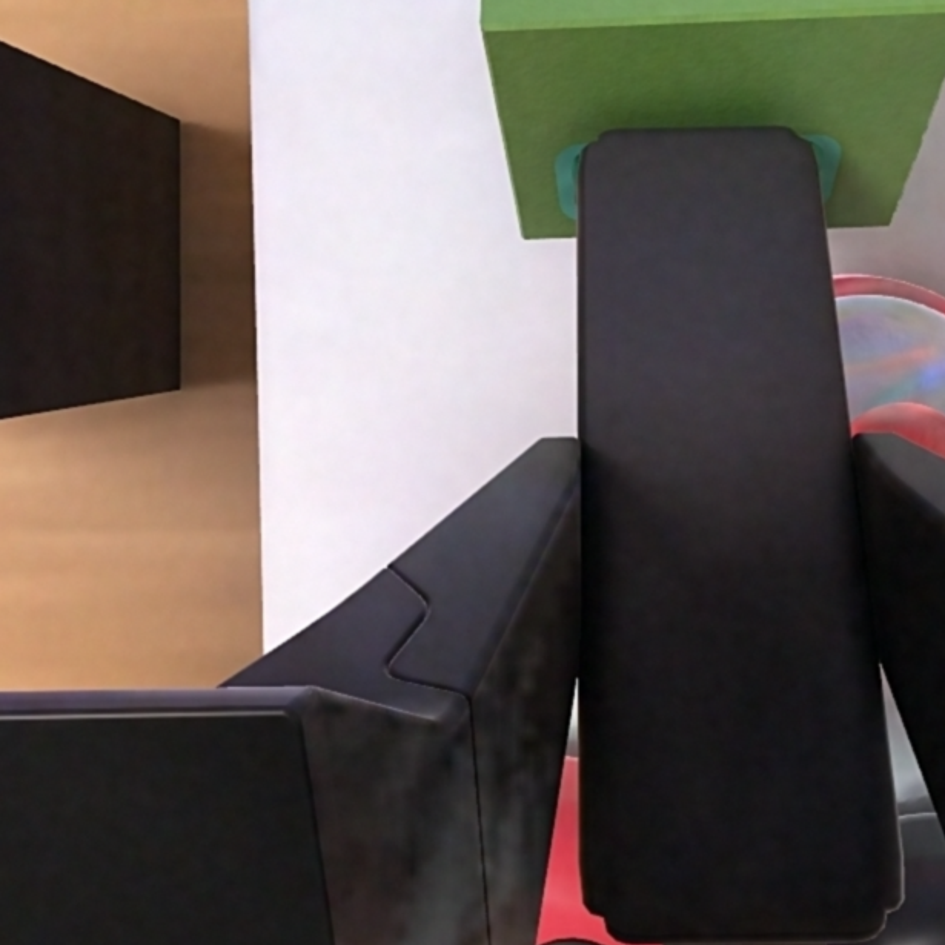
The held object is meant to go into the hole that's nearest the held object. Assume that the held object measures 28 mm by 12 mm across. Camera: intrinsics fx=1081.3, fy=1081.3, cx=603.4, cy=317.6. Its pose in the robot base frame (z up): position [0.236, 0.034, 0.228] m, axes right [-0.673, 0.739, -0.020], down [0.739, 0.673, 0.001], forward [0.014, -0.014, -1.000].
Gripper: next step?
Shift the held object 1.0 cm away from the camera. Then slide it straight in.
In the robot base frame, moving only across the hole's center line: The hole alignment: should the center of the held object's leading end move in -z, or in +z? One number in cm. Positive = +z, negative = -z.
-0.9
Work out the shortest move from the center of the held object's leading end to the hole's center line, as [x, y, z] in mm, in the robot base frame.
[2.7, 3.7, -8.6]
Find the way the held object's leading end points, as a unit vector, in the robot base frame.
[-0.65, -0.62, -0.44]
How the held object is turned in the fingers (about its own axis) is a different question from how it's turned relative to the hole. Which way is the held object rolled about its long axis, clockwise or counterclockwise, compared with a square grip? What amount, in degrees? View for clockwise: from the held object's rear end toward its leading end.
0°
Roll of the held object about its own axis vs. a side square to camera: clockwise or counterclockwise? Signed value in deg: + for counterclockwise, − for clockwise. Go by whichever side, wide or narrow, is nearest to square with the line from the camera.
-5
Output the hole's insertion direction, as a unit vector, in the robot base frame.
[-0.63, -0.62, -0.46]
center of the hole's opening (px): (696,181)
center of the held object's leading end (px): (693,146)
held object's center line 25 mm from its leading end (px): (704,333)
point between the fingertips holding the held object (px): (693,483)
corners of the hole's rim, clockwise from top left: (569,149), (828,139), (811,209), (576,218)
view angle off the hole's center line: 55°
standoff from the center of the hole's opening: 0.2 cm
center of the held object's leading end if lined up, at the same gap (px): (696,191)
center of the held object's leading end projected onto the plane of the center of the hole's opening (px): (692,135)
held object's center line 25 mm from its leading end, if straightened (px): (707,331)
